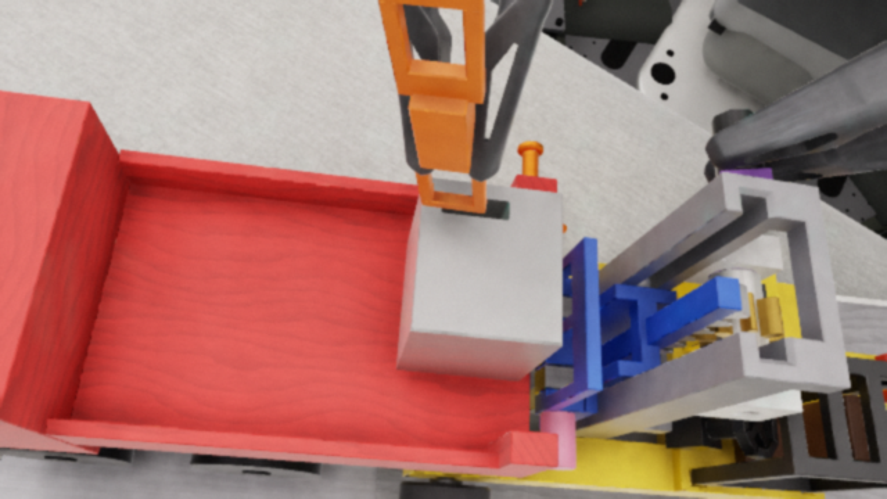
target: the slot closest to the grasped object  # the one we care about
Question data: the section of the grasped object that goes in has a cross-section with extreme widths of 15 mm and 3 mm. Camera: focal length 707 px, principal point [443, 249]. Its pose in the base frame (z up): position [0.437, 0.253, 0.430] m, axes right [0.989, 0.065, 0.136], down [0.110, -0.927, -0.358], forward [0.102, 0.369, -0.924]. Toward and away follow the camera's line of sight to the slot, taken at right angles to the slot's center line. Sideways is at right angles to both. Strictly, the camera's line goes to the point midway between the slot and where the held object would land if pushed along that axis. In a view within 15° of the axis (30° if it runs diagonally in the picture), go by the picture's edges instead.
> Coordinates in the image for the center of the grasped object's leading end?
[454, 204]
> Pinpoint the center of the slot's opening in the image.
[475, 207]
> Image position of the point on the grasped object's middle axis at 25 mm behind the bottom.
[448, 152]
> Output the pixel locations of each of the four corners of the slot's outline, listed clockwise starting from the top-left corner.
[442, 193], [509, 201], [509, 220], [441, 212]
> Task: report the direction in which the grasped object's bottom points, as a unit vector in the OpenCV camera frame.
[0.06, 0.36, 0.93]
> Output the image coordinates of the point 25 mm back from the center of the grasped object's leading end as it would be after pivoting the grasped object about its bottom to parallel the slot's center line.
[472, 152]
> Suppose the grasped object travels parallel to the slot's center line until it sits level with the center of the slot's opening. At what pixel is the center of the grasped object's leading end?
[448, 219]
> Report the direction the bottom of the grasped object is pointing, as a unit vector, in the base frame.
[0.20, 0.02, -0.98]
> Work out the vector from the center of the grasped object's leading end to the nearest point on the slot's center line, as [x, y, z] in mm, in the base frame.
[6.6, 4.3, 0.0]
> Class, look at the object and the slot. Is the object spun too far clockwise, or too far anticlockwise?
clockwise
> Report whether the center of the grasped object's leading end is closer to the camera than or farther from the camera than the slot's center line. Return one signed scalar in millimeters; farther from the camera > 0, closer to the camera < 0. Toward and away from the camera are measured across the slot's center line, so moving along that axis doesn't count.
-6.0
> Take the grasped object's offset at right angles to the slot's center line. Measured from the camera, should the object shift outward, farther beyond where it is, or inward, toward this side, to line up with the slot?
Outward
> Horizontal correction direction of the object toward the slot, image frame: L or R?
R
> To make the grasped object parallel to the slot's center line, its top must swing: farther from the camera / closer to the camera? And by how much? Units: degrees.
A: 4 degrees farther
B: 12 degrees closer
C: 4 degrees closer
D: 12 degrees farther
A
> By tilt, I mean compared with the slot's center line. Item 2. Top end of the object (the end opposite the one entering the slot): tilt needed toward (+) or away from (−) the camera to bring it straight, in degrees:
-4°
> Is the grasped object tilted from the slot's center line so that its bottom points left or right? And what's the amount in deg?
11 degrees right
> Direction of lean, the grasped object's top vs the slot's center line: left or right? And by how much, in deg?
11 degrees left
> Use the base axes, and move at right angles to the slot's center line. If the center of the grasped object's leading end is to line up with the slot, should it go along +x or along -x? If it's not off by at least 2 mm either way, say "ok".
+x
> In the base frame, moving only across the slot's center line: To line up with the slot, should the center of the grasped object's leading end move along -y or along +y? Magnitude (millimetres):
4.3 mm +y
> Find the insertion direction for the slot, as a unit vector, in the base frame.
[0.00, 0.00, -1.00]
